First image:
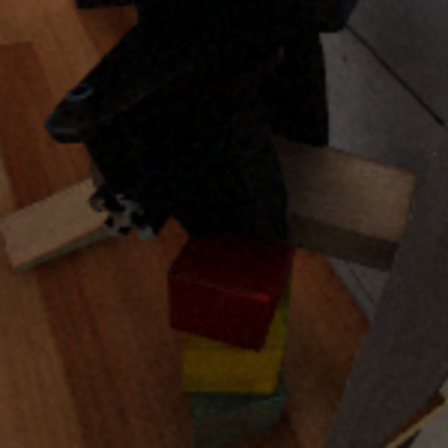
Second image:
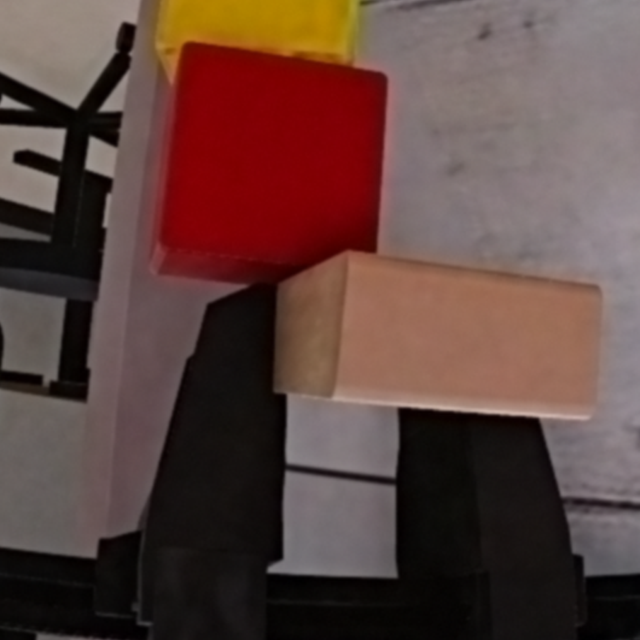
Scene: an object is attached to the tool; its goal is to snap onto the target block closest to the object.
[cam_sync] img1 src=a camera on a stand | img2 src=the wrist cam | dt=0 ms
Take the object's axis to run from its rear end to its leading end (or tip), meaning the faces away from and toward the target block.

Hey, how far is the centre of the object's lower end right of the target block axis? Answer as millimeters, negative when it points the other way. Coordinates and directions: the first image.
5.0

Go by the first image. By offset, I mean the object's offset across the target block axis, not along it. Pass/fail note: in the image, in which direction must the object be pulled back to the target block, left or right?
Left

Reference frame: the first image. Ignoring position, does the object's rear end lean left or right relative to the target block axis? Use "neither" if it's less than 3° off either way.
neither

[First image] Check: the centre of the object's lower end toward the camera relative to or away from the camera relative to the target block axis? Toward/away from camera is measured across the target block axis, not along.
Away

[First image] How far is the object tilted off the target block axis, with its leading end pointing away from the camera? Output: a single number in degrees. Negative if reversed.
1

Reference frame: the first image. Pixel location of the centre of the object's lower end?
[262, 195]

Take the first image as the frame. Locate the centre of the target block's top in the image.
[240, 242]

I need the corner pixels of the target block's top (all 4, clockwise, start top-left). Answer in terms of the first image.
[215, 191], [303, 215], [269, 301], [164, 273]

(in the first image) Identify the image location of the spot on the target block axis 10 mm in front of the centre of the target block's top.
[242, 220]

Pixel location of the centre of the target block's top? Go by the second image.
[251, 274]

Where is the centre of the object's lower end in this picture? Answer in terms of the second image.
[357, 301]

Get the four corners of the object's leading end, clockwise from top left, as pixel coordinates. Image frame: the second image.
[223, 309], [349, 247], [603, 282], [360, 326]

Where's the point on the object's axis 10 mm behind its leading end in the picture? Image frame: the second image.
[350, 367]

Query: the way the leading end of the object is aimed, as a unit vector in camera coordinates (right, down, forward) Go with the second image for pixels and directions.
[0.10, -0.98, 0.18]

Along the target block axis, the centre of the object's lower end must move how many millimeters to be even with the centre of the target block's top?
2.1 mm

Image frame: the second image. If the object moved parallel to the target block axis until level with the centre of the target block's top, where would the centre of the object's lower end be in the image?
[358, 287]

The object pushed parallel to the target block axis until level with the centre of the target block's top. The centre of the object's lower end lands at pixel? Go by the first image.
[261, 200]
